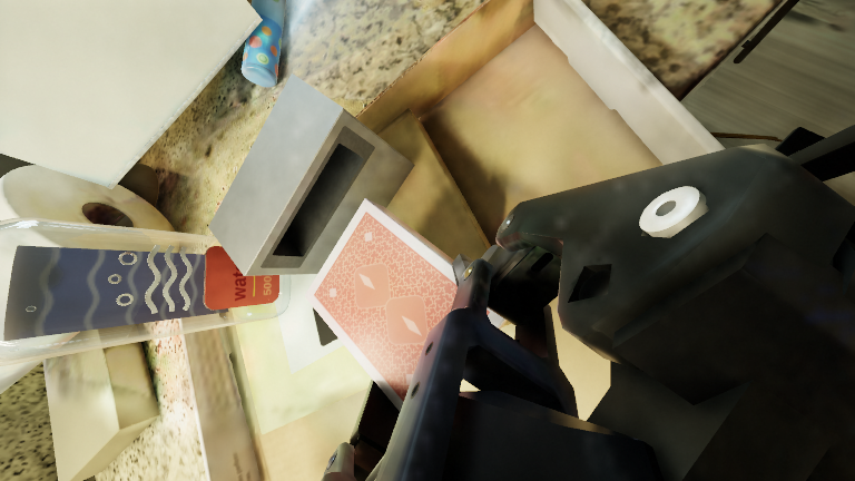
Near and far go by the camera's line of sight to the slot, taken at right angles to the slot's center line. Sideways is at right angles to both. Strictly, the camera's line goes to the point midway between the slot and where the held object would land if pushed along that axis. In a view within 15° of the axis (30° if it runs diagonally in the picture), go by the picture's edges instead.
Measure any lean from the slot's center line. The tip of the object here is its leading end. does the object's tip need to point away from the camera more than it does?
no
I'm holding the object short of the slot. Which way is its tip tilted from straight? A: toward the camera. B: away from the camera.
B
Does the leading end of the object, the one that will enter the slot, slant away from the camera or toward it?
away
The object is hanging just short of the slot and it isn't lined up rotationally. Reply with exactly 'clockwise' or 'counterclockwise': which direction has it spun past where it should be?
clockwise
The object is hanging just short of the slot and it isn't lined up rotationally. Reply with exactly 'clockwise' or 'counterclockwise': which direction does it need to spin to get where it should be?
counterclockwise
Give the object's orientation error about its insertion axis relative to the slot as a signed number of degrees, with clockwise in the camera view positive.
2°
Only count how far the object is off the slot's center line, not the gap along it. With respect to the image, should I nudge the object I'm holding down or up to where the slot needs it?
up
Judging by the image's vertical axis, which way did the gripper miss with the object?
Down
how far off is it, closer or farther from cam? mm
farther, 20.2 mm
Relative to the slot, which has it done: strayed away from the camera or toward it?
away
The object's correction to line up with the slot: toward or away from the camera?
Toward
